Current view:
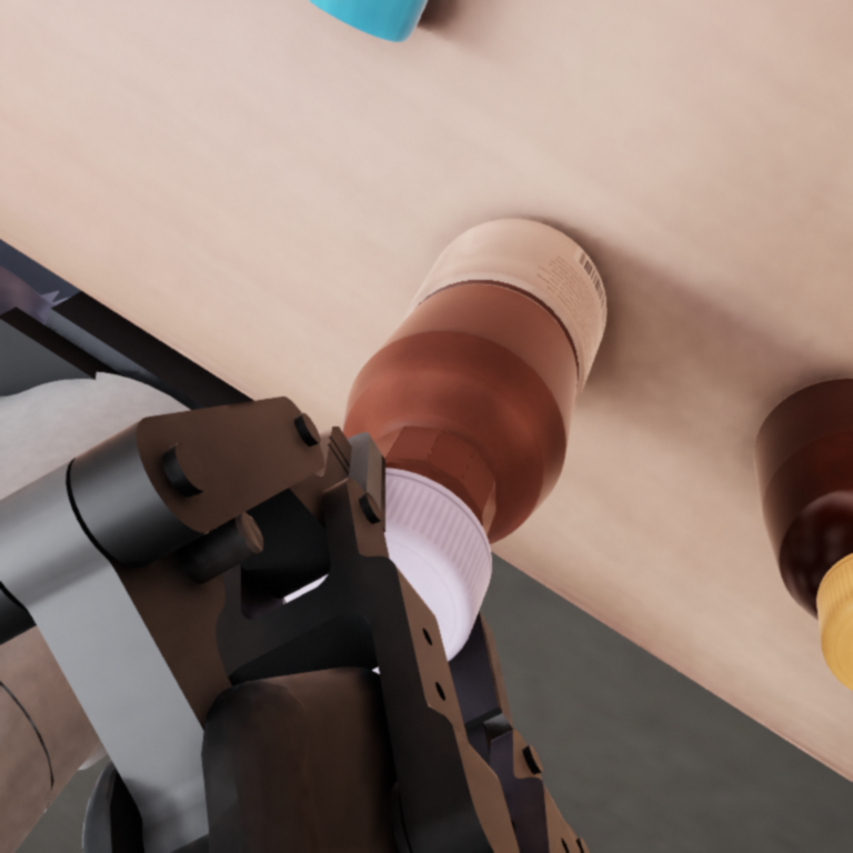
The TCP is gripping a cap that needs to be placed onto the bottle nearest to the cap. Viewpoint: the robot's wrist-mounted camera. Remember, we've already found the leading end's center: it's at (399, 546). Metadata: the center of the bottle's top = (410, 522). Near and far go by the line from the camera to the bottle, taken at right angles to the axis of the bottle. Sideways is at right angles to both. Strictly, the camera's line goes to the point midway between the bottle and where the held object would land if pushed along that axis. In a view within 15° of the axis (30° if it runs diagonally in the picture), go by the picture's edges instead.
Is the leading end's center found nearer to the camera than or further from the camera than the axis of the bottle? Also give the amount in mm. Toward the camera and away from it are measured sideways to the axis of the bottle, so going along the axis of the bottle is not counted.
Nearer, 6 mm
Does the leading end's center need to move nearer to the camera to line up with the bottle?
No
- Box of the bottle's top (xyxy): [340, 457, 483, 583]
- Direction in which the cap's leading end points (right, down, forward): [0.26, -0.48, 0.84]
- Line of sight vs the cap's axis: 41°
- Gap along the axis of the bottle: 17 mm
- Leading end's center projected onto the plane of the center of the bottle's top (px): (420, 505)
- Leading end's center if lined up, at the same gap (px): (389, 563)
